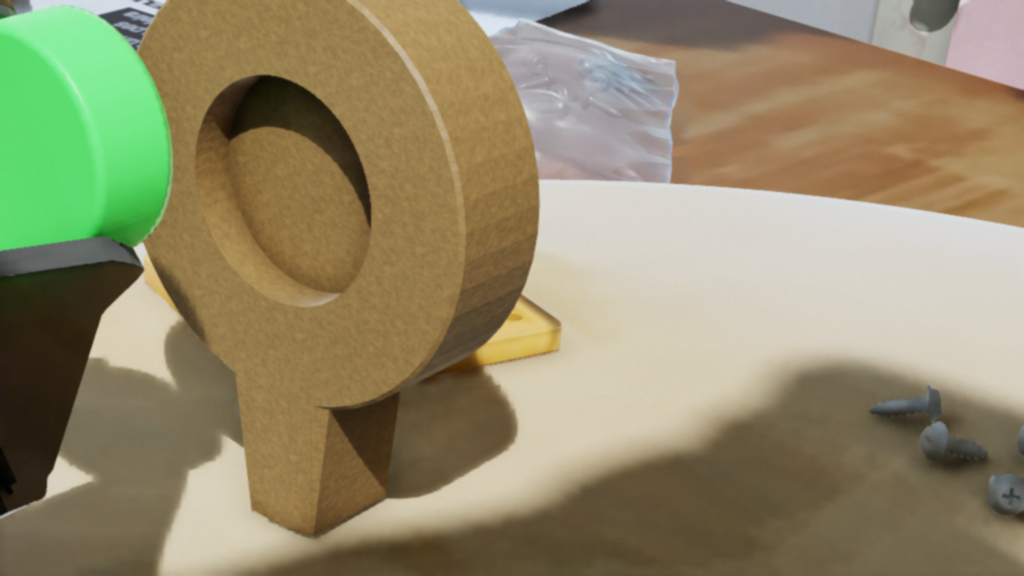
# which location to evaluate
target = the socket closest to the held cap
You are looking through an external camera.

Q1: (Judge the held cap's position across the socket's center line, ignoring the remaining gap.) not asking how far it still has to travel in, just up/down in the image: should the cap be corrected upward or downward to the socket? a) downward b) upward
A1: a

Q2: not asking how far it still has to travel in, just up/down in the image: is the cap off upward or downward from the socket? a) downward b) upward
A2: b

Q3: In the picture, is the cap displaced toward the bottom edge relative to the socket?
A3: No
